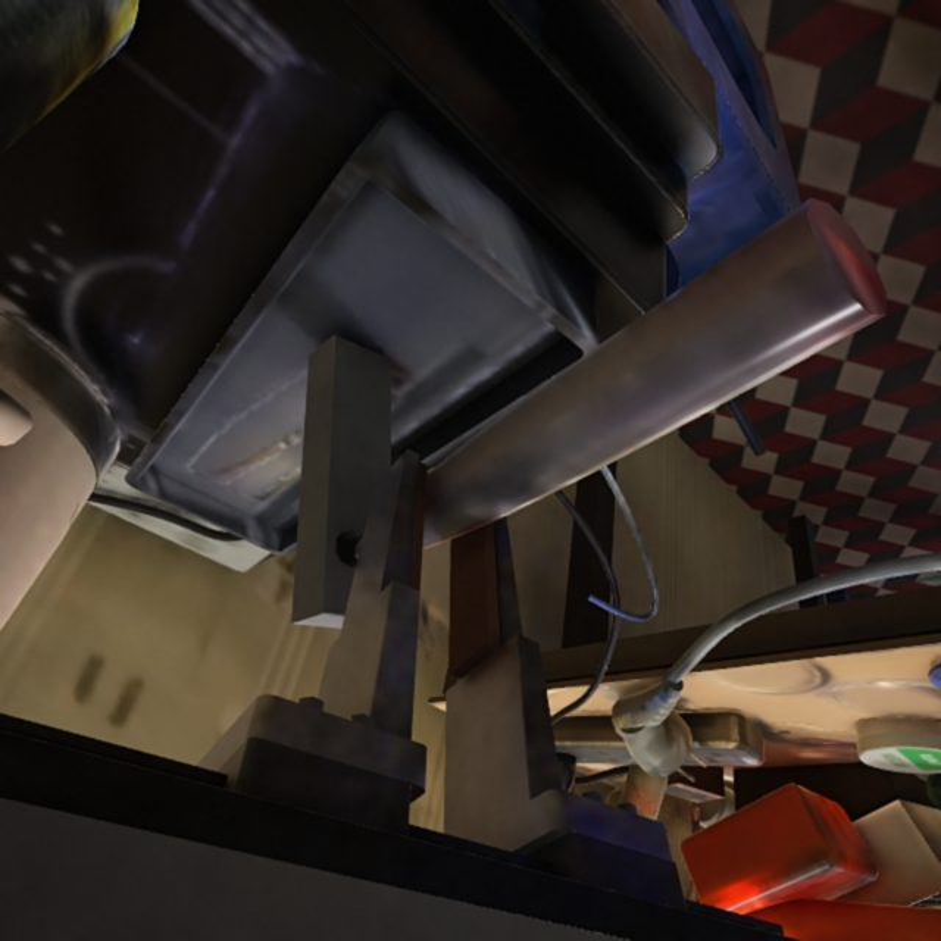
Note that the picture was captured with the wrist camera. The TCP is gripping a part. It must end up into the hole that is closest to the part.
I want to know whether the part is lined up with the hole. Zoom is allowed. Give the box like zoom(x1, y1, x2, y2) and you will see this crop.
zoom(280, 480, 430, 630)
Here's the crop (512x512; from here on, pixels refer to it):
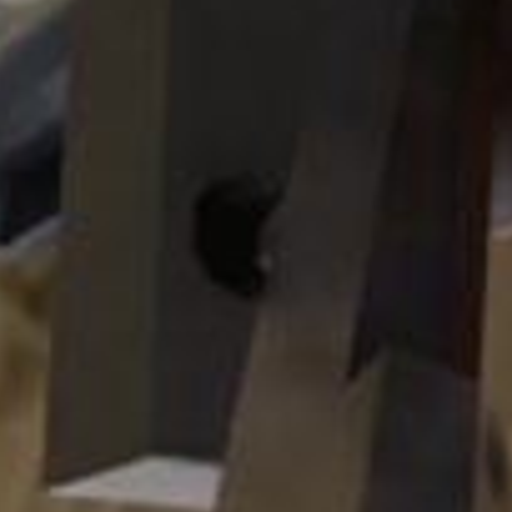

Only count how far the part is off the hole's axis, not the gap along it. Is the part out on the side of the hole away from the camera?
No

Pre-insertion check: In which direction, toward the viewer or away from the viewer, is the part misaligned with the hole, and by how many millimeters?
Toward the viewer, 1 mm

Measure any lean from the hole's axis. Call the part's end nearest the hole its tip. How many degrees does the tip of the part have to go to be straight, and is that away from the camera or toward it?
8.6°, toward the camera

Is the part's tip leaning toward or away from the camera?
It's leaning away from the camera.

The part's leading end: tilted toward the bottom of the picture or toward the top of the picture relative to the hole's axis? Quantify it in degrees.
down, 5.1°

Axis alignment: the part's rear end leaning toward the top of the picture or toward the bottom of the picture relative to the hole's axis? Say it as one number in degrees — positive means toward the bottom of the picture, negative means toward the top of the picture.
-5.1
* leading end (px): (296, 250)
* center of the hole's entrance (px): (248, 233)
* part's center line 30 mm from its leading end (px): (459, 150)
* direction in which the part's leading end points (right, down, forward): [-0.55, 0.36, 0.75]
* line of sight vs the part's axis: 29.8°
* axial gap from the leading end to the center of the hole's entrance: 7 mm
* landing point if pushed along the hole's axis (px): (253, 268)
